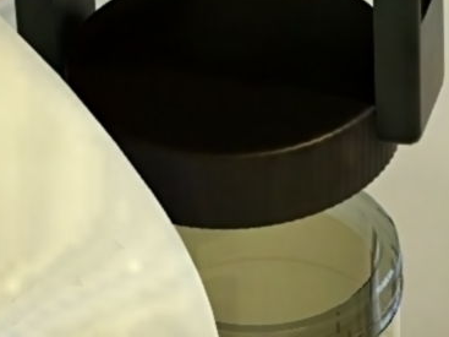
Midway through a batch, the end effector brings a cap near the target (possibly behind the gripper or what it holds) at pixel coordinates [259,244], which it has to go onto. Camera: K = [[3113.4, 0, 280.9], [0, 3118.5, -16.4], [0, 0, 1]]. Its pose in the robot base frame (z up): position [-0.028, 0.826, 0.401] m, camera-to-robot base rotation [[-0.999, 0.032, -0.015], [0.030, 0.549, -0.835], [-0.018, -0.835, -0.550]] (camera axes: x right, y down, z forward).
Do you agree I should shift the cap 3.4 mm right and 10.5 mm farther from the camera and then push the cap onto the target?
Yes. It's already straight, so go ahead.
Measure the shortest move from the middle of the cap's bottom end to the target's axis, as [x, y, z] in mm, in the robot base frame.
[-3.4, -10.5, 0.0]
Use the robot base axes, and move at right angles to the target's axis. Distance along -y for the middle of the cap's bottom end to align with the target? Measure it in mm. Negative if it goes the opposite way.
10.5
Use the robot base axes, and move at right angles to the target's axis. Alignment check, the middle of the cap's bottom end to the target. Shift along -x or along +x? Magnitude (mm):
-x, 3.4 mm
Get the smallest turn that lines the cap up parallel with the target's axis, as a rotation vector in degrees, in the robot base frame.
[0, -1, 0]
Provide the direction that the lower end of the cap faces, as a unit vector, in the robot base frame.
[-0.01, 0.00, -1.00]
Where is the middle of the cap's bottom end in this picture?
(234, 126)
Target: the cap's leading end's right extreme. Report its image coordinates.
(403, 119)
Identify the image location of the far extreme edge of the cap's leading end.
(231, 30)
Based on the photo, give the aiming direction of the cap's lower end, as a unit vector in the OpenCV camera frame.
[0.03, 0.83, 0.55]
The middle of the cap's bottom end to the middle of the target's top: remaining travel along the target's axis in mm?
30.9 mm
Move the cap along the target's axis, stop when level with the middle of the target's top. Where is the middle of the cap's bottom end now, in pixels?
(239, 286)
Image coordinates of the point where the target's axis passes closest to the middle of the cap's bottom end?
(255, 85)
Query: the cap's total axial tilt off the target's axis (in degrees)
1°
